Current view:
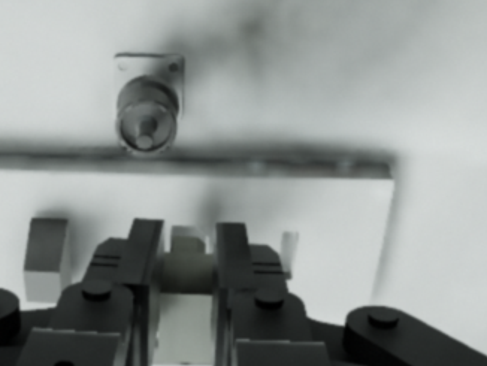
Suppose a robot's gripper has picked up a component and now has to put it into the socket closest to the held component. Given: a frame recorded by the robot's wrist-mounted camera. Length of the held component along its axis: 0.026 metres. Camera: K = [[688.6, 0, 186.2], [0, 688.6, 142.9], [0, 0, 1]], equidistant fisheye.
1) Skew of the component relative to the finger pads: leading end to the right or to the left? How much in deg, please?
0°
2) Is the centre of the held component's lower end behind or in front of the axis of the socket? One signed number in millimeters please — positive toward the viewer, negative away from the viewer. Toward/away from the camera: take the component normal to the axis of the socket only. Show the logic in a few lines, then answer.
Leading end at [189, 263], socket at [189, 255]
Gap along the axis ≈ 8.5 mm
Pushed straight in, it lands at [188, 245]
Its miss has a component of 10.4 px toward the viewer
Scale that way ≈ 3.08 px/mm
Offset = 10.4 / 3.08 = 3.4 mm
Answer: 3.4
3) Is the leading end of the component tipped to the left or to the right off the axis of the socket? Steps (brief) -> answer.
Leading end at [189, 263]
20 mm back along its center line: [186, 312]
If it were straight, that would be at [191, 311]
The difference has a component of 4.9 px to the left
At about 4.28 px/mm, that's 4.9 / 4.28 = 1.1 mm
Its rear end leans asin(1.1 / 20) = 3° that way, so its leading end points to the right
Answer: right
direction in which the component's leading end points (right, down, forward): [0.04, -0.44, 0.90]
